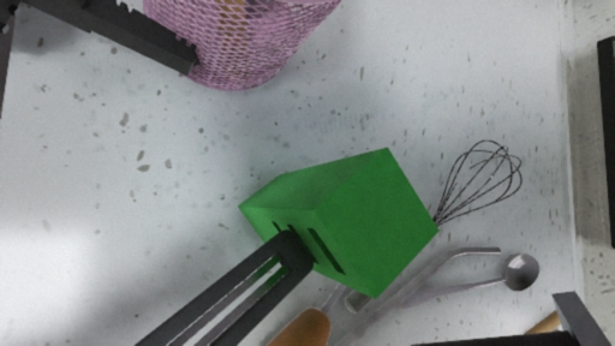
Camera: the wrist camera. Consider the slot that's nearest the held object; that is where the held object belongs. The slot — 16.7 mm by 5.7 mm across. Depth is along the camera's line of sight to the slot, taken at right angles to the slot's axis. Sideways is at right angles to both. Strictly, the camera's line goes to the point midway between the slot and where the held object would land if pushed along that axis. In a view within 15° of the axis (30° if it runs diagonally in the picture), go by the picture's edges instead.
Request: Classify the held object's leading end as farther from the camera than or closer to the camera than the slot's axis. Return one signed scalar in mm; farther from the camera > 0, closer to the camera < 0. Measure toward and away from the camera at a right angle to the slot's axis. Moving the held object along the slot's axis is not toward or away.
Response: 0
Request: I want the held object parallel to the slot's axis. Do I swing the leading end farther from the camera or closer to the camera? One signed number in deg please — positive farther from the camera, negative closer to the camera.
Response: -22
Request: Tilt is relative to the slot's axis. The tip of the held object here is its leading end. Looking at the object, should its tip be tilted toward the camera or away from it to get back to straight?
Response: toward
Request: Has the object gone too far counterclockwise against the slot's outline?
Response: Yes
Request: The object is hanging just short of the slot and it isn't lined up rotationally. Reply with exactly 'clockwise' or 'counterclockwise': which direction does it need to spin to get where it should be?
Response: clockwise
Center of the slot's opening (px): [302, 244]
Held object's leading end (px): [300, 246]
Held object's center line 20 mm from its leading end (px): [257, 284]
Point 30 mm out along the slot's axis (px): [228, 309]
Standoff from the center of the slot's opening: 1 mm
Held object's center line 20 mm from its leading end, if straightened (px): [252, 288]
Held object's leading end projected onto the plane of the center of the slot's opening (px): [303, 244]
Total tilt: 22 degrees
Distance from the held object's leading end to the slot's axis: 0 mm
